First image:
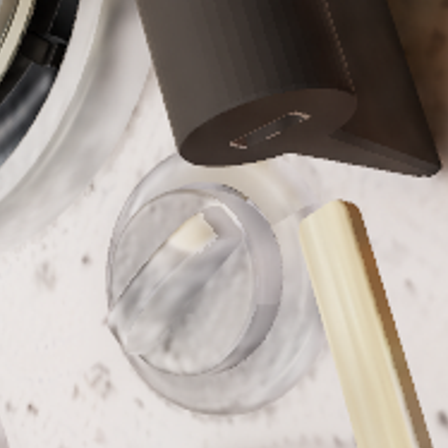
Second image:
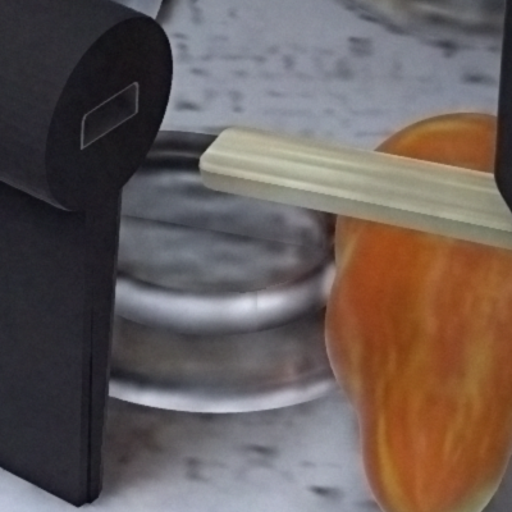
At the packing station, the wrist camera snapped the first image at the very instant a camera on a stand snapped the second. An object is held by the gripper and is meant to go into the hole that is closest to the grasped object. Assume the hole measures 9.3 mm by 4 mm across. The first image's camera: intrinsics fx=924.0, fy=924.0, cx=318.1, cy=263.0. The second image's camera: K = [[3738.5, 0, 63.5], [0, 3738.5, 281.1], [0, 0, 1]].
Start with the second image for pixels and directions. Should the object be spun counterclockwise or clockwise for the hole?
Clockwise
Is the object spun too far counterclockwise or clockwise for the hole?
Counterclockwise
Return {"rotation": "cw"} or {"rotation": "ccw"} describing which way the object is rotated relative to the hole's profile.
{"rotation": "ccw"}
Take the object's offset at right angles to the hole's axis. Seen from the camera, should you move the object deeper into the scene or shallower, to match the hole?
Shallower
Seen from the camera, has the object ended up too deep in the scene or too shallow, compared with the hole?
Too deep
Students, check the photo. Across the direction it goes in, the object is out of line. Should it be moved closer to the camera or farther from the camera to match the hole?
Closer
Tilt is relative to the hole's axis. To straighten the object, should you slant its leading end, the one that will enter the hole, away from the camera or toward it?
toward
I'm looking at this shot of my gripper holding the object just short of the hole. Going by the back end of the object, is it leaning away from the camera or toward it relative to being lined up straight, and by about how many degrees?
Toward the camera, 3.2°
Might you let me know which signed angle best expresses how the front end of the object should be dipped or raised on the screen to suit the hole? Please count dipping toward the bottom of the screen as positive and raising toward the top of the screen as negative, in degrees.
-11.3°
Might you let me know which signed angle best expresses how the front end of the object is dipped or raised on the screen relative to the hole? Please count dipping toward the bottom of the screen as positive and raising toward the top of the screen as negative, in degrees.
+11.3°
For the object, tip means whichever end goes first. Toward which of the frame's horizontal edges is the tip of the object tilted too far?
Toward the bottom edge
